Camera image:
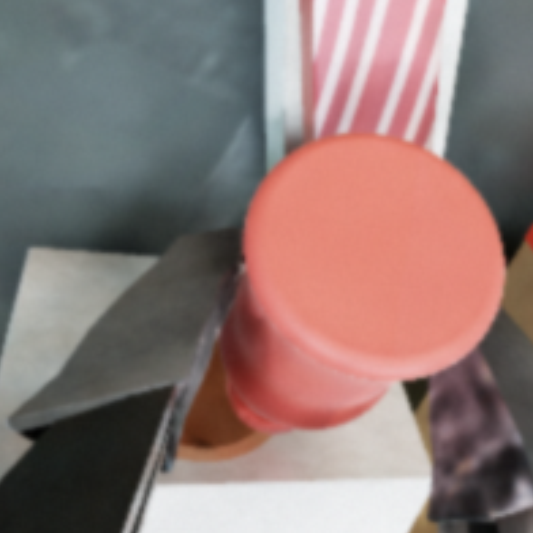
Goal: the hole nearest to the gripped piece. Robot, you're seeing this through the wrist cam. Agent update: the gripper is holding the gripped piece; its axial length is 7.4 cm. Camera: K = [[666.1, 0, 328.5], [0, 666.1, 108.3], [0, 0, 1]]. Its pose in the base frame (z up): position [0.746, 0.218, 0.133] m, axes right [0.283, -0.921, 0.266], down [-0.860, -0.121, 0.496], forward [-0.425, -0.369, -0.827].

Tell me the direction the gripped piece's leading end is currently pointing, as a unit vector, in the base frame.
[-0.88, -0.15, -0.45]
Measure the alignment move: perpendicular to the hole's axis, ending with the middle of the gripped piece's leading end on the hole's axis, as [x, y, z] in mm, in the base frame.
[0.0, 13.1, -4.9]
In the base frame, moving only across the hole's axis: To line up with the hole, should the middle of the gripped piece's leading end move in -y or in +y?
+y
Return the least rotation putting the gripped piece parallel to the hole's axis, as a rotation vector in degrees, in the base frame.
[0, 27, -9]
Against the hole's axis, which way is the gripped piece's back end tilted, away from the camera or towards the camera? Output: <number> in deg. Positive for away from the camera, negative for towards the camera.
-28
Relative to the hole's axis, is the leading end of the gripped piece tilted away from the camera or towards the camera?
Away
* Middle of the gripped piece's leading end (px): [275, 381]
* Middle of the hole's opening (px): [203, 382]
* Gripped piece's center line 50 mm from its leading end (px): [334, 301]
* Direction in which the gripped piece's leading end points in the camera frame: [-0.24, 0.55, 0.80]
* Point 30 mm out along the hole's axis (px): [236, 272]
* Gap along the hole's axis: 6 mm
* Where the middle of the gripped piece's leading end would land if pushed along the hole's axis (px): [268, 400]
